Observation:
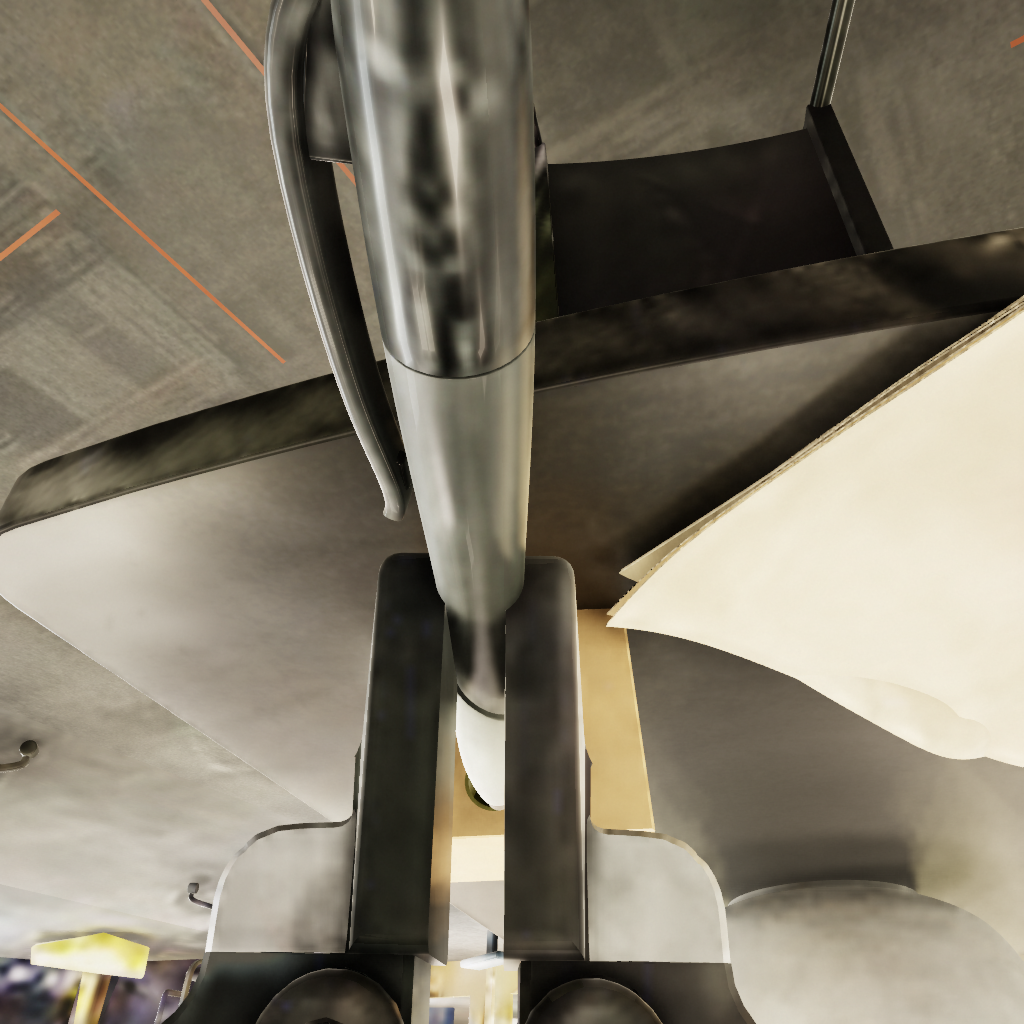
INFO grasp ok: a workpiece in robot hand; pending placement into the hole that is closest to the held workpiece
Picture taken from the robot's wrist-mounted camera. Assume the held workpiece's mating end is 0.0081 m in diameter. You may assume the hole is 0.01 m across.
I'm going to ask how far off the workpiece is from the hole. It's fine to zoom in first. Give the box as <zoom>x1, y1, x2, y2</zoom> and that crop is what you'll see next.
<zoom>360, 710, 570, 920</zoom>
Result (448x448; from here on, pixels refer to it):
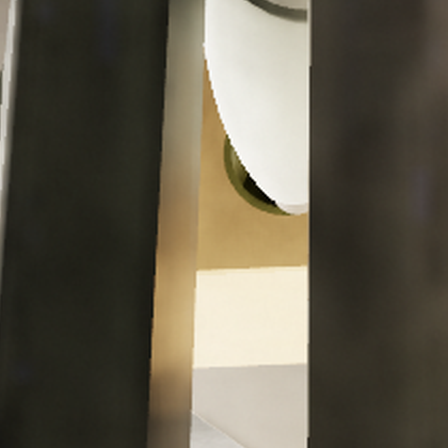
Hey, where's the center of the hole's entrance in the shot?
(287, 150)
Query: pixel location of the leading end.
(296, 191)
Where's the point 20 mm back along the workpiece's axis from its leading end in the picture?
(290, 116)
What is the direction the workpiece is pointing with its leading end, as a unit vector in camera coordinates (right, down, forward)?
[0.01, 0.58, 0.82]
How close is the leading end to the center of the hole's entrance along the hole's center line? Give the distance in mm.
5.9 mm
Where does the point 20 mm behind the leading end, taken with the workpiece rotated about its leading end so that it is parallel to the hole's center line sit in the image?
(288, 101)
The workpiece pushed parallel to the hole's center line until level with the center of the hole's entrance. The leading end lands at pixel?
(298, 214)
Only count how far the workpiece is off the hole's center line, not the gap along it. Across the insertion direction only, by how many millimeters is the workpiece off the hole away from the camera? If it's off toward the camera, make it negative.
-5.7 mm
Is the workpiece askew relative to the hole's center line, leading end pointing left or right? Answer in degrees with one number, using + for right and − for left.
0
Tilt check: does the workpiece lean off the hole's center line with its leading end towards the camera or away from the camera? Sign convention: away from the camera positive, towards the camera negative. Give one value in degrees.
3
